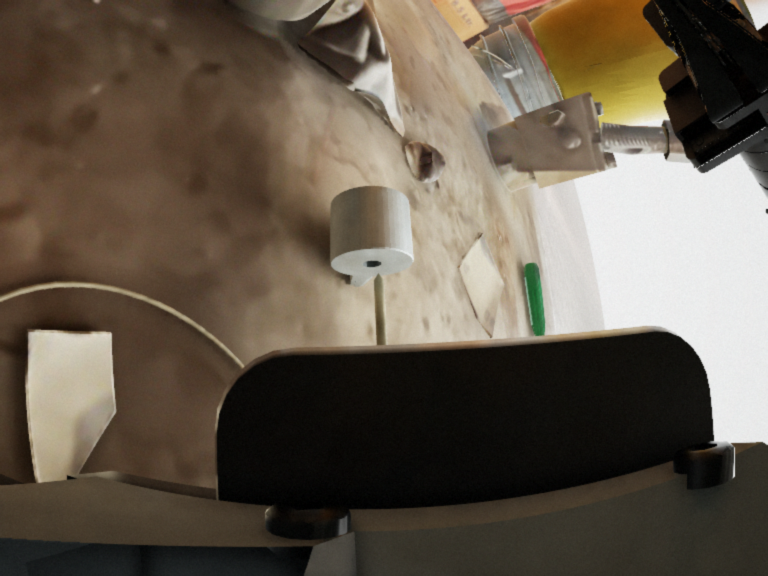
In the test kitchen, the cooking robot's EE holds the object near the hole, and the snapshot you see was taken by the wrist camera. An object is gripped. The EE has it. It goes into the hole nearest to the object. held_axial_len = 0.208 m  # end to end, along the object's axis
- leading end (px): (378, 272)
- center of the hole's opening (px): (372, 263)
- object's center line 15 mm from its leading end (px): (380, 312)
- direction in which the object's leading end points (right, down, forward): [-0.05, -0.96, 0.29]
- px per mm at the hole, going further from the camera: 0.9
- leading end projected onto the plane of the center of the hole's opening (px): (378, 263)

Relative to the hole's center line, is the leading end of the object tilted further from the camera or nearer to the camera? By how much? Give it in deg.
1 degree further

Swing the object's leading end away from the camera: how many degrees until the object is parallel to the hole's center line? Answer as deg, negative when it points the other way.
-1
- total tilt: 1 degree
